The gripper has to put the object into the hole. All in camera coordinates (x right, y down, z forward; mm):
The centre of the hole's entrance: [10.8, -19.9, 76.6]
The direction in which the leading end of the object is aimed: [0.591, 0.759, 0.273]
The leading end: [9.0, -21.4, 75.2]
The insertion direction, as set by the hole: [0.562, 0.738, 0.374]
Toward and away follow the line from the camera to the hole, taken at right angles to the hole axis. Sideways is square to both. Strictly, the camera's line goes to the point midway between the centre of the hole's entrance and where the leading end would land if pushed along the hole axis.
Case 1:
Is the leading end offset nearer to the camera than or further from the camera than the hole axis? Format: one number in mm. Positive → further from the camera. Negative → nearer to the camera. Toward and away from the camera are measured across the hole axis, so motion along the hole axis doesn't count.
-0.6
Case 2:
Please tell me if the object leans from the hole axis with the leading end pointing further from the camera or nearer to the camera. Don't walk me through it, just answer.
nearer
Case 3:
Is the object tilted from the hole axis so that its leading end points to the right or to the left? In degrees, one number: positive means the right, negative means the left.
2
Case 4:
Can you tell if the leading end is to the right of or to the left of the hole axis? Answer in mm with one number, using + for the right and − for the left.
-0.4
